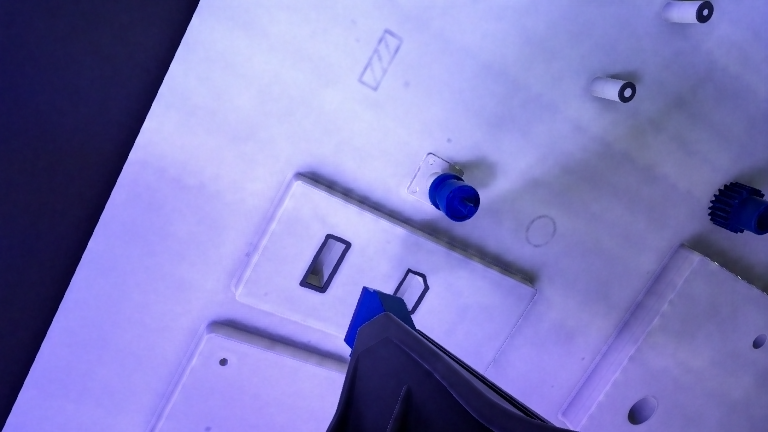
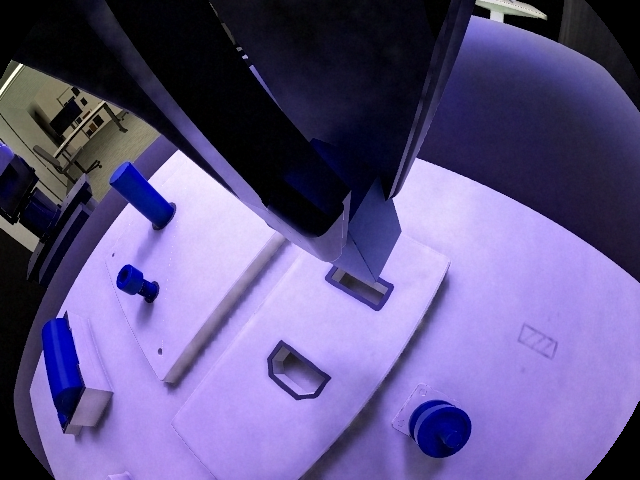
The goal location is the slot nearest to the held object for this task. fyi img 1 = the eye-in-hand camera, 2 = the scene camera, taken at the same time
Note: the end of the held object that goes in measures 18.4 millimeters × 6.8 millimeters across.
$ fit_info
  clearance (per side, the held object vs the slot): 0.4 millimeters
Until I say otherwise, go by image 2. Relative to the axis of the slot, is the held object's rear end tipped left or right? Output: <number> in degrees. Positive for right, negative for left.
6
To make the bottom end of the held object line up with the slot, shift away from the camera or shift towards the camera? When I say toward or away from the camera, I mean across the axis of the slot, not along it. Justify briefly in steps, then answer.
Image 2: leading end at (334, 247), slot at (359, 282)
Image 1: leading end at (362, 315), slot at (325, 263)
Let g be the gap along the axis, d the offset away from image 2's camera, and s the offset to the right in image 2
s ≈ -3.6 mm
In image 2 it looks 8.3 mm out along the axis: 0.35 g + 0.93 d + 0.06 s = 8.3
In image 1 it looks 19.5 mm out along the axis: 0.47 g - 0.01 d - 0.88 s = 19.5
Solving: g = 34.7 mm, d = -3.9 mm
Answer: away
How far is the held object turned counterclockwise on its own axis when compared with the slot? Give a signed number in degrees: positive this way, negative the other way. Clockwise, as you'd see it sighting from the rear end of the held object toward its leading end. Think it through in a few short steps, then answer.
Across its leading end, its midline runs from (297, 227) to (373, 268)
Matched to the slot, that would run from (299, 225) to (371, 271)
So it's rolled about 5° counterclockwise
Answer: 5
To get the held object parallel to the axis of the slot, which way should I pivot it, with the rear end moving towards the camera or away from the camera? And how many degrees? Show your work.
If it were straight, the held object would be seen about 30° from end-on
It's seen about 19° from end-on
Its rear end leans 30 - 19 = 11° towards the camera, so its leading end points away from the camera
Answer: 11° away
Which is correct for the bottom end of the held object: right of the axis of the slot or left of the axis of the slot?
left
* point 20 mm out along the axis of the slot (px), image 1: (336, 289)
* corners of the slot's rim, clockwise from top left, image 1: (329, 237), (347, 245), (322, 289), (304, 282)
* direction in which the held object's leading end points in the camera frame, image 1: [-0.43, -0.17, 0.89]
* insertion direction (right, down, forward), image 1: [-0.28, -0.35, 0.89]
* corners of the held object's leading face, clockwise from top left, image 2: (305, 215), (380, 254), (365, 282), (288, 240)
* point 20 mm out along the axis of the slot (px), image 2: (353, 256)
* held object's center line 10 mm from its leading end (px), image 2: (332, 228)
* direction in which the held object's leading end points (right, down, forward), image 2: [0.08, 0.35, 0.94]
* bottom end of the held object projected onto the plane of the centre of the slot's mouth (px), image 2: (351, 296)
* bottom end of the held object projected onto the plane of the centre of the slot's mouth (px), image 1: (339, 267)
